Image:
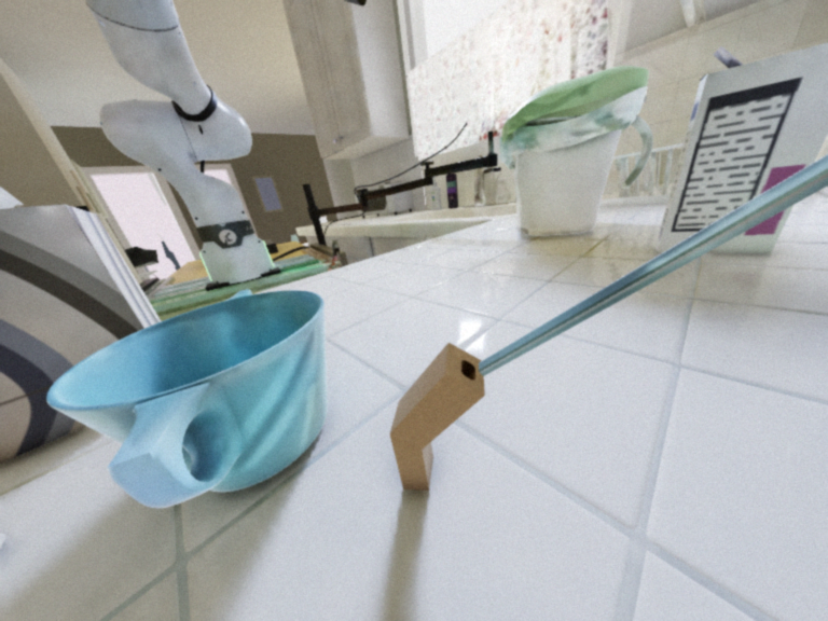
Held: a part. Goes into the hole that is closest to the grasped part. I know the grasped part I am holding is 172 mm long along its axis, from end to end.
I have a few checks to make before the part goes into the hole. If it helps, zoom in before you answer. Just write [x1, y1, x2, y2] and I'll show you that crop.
[420, 250, 570, 400]
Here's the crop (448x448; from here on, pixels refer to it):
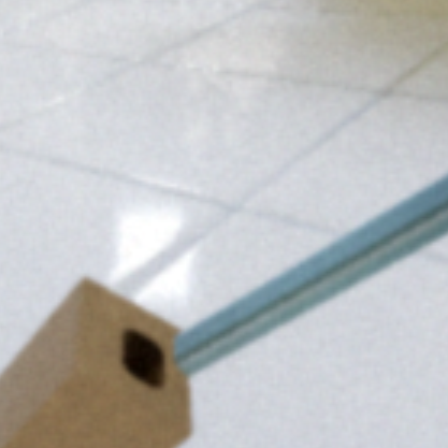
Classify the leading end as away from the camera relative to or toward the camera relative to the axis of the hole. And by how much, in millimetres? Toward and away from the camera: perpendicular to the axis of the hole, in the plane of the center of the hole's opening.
1.3 mm toward
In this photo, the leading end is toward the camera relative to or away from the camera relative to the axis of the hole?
Toward
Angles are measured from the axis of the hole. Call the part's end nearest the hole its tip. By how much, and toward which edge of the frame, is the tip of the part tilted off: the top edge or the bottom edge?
12° toward the top edge
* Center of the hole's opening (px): [144, 358]
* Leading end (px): [183, 356]
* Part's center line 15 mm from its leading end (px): [315, 279]
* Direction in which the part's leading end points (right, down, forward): [-0.63, 0.57, 0.53]
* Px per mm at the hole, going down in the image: 10.2
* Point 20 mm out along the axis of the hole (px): [274, 227]
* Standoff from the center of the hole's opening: 4.5 mm
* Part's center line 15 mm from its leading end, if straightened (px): [288, 255]
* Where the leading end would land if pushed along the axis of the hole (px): [156, 381]
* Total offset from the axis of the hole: 2.8 mm
